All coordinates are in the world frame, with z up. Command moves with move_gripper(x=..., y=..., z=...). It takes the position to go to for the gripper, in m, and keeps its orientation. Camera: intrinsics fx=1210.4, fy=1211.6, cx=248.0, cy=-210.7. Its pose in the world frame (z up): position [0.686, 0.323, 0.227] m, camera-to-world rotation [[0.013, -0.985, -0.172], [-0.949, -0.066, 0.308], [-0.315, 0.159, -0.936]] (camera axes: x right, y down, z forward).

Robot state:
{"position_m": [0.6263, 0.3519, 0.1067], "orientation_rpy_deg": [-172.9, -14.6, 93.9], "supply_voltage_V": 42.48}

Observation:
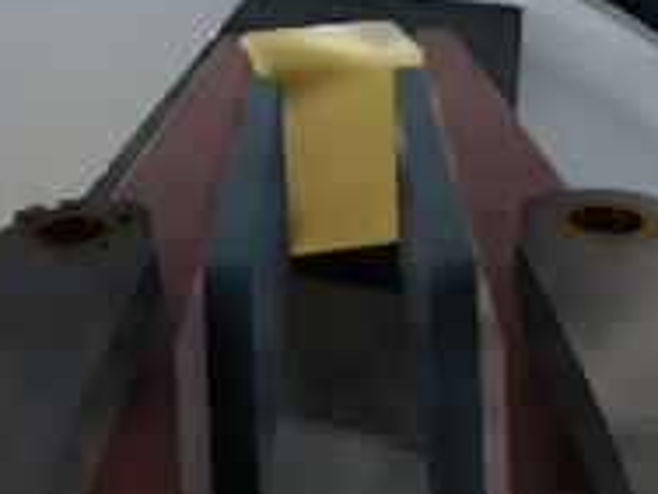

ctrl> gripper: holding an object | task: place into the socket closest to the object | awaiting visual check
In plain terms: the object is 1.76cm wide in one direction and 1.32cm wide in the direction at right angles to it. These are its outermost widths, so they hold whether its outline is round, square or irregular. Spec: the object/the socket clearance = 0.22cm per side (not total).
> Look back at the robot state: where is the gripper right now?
[0.6263, 0.3519, 0.1067]

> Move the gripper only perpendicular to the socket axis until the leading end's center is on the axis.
move_gripper(x=0.6263, y=0.3543, z=0.0960)

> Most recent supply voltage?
42.48 V
